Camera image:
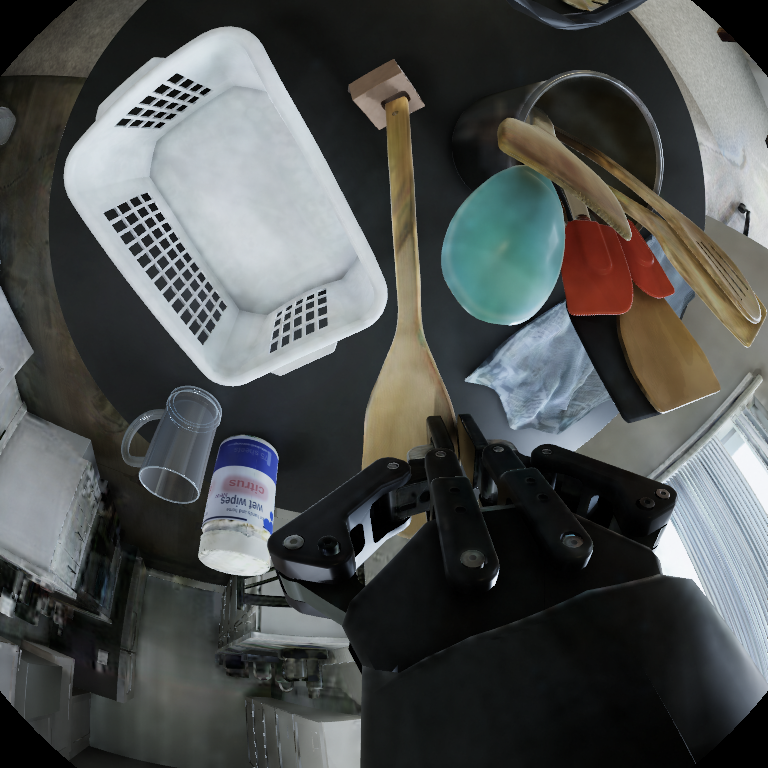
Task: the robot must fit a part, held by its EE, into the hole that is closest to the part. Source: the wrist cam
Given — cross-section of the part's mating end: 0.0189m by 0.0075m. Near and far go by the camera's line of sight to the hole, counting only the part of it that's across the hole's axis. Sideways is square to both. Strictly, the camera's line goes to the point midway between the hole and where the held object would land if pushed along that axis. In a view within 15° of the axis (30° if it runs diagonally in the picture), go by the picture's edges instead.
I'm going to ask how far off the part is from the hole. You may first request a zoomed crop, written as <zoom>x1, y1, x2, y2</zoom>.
<zoom>360, 70, 460, 170</zoom>
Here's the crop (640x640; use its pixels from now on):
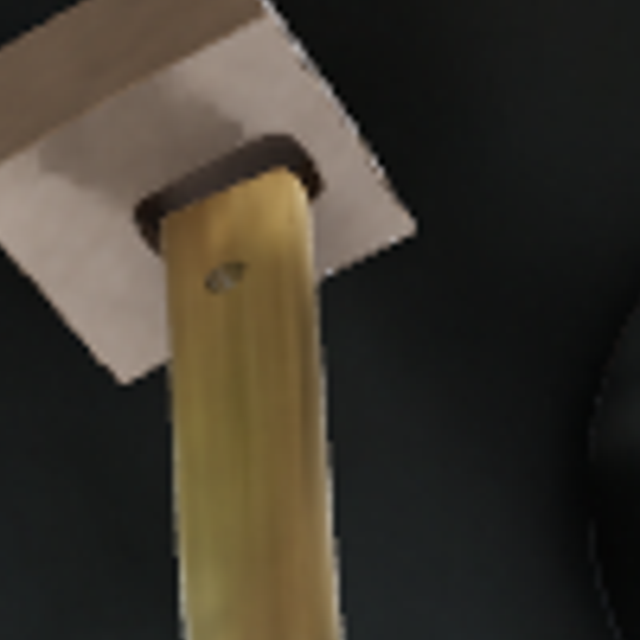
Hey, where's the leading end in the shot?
(233, 202)
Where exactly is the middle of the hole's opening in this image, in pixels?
(228, 200)
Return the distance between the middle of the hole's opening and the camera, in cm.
30.4 cm
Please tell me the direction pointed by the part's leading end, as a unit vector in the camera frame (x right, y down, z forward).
[-0.01, -1.00, 0.09]
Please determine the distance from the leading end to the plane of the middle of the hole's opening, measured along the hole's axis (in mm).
1.8
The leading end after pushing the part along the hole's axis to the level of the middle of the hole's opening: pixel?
(231, 196)
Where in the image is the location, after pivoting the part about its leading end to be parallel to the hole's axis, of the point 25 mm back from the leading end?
(271, 286)
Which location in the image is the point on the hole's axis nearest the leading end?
(231, 206)
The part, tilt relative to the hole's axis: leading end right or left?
Right
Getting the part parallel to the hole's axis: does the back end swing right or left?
Right
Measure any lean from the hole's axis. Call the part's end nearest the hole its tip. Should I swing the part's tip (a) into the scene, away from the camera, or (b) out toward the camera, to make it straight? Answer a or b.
a
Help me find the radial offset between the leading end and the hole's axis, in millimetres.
0.7
